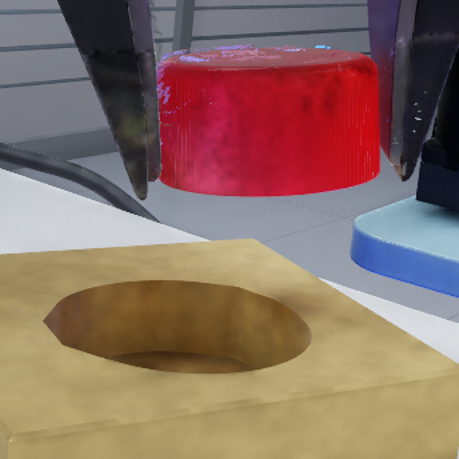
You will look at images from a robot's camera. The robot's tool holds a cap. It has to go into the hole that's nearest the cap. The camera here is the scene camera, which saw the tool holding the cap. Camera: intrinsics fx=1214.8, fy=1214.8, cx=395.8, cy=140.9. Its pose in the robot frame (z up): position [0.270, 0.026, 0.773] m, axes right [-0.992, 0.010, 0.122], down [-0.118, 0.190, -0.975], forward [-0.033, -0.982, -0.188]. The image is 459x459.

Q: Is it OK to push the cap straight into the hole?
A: Not yet. Tilt the cap's top 7° to the right and 2° toward the viewer, pivoting on its leading end. Shift the cap 9.6 mm to the left and 13.6 mm toward the viewer. Then guide it straight in.
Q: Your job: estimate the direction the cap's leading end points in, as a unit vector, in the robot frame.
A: [-0.13, 0.02, -0.99]
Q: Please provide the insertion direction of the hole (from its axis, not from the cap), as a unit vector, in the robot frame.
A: [0.00, 0.00, -1.00]
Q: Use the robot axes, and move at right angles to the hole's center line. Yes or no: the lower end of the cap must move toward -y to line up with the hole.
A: no
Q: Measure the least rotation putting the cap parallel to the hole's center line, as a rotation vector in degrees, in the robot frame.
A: [-1, -8, 0]
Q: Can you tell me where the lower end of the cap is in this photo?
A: [265, 180]
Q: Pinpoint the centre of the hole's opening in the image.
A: [181, 321]
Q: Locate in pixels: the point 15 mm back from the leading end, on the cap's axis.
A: [262, 77]
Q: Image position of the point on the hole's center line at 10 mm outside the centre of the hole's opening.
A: [188, 251]
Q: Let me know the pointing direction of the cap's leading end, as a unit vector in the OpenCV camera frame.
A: [0.01, 0.99, 0.17]
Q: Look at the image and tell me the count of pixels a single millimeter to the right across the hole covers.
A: 7.5
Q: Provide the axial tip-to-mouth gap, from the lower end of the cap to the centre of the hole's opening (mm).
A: 17.5 mm
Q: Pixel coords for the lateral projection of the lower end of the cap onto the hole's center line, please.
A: [193, 197]
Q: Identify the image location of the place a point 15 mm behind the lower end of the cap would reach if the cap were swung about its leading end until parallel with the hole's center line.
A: [276, 78]
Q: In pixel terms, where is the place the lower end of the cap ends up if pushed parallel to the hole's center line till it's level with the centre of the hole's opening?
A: [253, 294]
